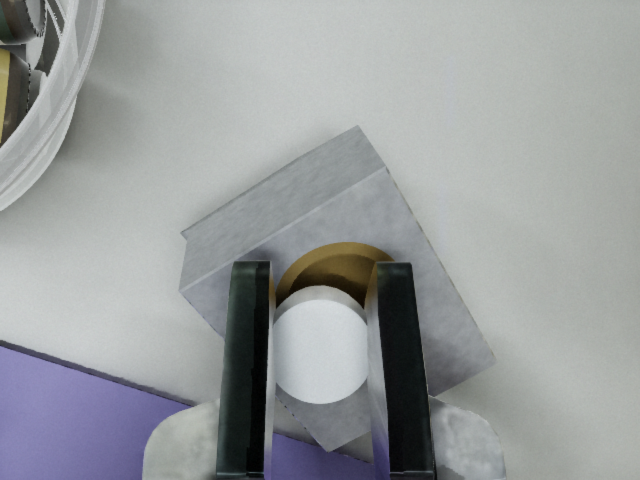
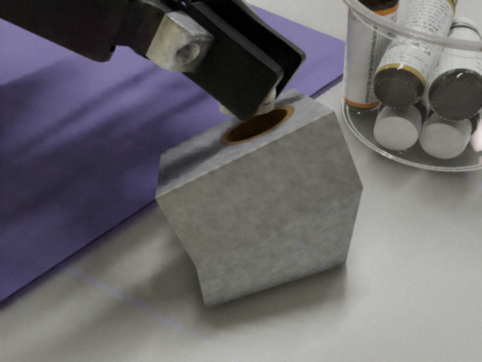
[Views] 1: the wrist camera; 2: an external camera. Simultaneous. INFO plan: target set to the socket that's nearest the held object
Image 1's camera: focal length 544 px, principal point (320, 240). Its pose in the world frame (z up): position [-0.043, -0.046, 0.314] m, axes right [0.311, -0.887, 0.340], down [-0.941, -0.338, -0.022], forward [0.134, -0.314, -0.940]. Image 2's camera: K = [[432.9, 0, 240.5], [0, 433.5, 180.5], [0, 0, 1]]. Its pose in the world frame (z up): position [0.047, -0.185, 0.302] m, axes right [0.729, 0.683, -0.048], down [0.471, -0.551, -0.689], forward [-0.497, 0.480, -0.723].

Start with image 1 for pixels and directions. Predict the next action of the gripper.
Swing the held object's rear end 2° right and 21° away from the camera, pivoting on its leading end. Shift the held object 6.3 mm right and 2.5 mm toward the camera. Then guide it straight in.
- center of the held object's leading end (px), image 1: (319, 331)
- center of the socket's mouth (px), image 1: (341, 301)
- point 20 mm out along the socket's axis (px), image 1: (358, 360)
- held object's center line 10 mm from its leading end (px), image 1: (320, 346)
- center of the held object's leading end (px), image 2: (246, 108)
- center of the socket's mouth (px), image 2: (256, 124)
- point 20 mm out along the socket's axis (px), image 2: (233, 74)
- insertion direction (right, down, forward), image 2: [0.42, 0.83, 0.36]
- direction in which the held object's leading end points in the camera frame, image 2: [0.05, 0.91, 0.42]
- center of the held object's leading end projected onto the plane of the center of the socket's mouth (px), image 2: (252, 121)
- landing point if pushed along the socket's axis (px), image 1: (316, 316)
